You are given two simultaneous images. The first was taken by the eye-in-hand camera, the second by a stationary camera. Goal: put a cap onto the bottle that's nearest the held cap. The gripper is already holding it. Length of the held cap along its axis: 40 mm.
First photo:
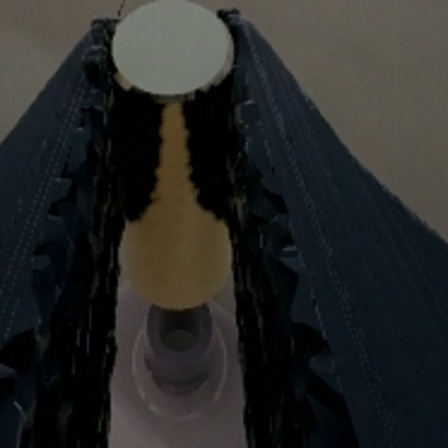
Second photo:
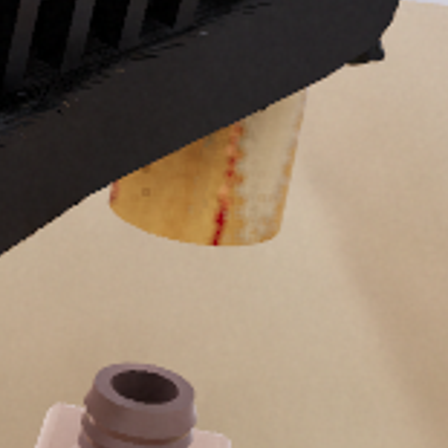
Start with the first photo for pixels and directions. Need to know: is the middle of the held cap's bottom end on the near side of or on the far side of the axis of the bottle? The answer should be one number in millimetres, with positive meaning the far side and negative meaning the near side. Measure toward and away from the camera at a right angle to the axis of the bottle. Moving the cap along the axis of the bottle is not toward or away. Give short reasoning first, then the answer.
The first photo: leading end at (177, 242), bottle at (179, 324)
The second photo: leading end at (194, 212), bottle at (144, 386)
Let g be the gap along the axis, d the offset away from the first photo's camera, and s the offset to the right in the first photo
s ≈ -0.1 mm
In the first photo it looks 8.9 mm out along the axis: 0.39 g + 0.92 d = 8.9
In the second photo it looks 16.7 mm out along the axis: 0.89 g + 0.29 d - 0.37 s = 16.7
Solving: g = 18.1 mm, d = 2.0 mm
=> 2.0

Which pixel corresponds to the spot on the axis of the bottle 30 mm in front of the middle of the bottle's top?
(178, 208)

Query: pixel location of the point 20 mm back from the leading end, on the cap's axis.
(174, 152)

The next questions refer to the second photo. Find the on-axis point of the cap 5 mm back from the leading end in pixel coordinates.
(204, 160)

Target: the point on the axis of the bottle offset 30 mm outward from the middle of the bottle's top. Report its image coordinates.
(200, 89)

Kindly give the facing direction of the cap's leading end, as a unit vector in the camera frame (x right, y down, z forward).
[-0.10, 0.86, 0.49]

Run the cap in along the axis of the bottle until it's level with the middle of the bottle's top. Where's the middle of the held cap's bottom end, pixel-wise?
(161, 383)

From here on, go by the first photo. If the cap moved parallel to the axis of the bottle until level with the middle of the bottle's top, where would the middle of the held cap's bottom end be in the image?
(178, 308)

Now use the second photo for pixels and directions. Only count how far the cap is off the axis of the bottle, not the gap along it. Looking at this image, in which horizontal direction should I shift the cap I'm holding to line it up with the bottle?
To the left.

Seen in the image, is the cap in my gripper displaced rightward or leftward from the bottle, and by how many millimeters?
Rightward, 1.5 mm
